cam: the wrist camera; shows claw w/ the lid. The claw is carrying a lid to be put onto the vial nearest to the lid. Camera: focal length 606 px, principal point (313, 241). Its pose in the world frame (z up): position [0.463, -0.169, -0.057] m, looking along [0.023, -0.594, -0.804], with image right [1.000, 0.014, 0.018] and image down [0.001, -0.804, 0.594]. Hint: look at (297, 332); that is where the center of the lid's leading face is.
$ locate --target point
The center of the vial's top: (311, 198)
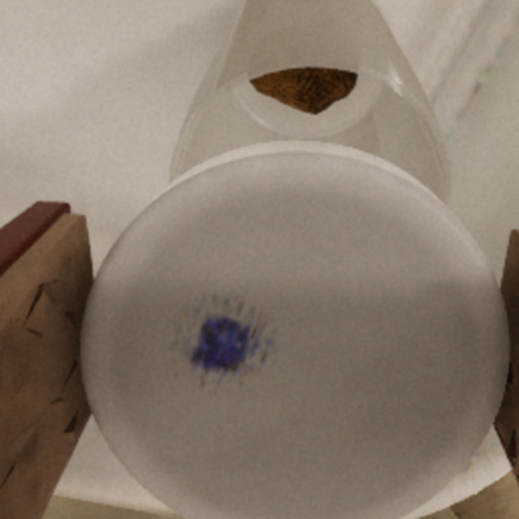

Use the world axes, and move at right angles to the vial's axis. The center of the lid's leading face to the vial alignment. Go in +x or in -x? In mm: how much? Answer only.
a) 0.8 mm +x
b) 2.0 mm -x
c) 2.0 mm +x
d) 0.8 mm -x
c

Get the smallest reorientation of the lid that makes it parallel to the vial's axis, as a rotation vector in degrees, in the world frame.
[21, 0, 0]

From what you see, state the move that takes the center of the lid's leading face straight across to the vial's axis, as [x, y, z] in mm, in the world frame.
[2.0, 3.9, 0.0]

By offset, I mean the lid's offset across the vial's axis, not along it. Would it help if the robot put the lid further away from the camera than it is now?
No

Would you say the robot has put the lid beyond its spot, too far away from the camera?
Yes

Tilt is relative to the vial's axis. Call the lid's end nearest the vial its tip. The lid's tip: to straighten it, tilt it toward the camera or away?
Toward, by 21°.

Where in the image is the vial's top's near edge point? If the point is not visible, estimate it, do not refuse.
(311, 57)

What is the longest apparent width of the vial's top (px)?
286

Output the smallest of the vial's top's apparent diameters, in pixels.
243

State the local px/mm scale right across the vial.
7.2

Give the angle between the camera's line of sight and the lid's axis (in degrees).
24

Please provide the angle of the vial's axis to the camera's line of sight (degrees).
32

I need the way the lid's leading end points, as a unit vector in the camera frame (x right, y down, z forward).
[-0.03, -0.27, 0.96]

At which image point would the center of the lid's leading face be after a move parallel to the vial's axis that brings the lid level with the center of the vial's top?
(297, 221)
